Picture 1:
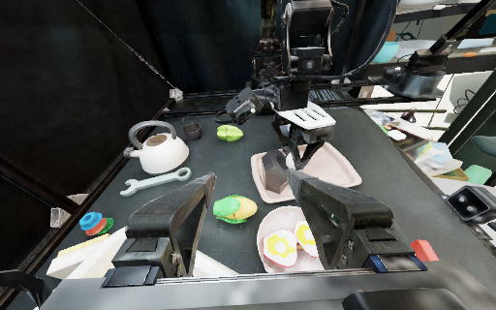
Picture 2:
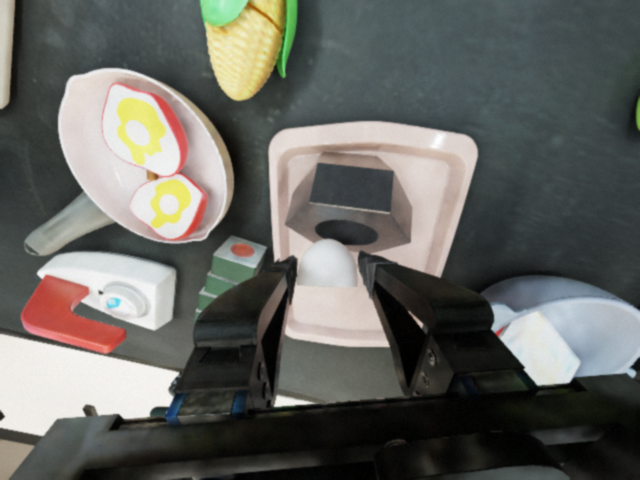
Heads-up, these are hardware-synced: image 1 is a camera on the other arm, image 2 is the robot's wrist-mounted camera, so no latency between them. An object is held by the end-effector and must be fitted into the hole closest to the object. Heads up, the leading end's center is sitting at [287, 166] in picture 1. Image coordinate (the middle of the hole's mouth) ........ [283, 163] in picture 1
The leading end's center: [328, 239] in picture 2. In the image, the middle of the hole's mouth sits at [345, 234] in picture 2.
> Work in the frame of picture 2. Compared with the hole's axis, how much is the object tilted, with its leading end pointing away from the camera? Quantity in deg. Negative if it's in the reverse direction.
-9
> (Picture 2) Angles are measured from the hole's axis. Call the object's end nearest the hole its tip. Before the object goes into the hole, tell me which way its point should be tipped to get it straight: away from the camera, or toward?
Away
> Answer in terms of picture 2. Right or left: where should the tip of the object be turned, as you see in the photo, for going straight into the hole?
right
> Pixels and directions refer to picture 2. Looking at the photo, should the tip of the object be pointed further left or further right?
It should be pointed further right.
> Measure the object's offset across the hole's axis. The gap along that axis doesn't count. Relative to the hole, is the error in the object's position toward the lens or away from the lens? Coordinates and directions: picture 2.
Away from the lens
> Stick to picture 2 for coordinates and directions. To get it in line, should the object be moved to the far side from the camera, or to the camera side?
To the camera side, 3 mm.
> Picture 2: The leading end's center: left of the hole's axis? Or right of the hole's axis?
Left
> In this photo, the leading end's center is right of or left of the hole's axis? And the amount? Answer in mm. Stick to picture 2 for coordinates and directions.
11 mm left
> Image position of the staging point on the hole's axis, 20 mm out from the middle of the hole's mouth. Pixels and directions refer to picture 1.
[290, 157]
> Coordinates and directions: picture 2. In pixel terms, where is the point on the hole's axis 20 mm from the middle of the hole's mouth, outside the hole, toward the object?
[341, 264]
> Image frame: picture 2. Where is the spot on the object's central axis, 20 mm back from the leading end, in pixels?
[327, 269]
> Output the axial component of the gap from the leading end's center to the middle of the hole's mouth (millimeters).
4
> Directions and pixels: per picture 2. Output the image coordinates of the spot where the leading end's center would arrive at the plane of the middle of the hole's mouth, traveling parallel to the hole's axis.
[329, 233]
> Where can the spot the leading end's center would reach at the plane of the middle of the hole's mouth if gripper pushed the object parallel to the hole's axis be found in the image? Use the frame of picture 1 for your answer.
[286, 167]
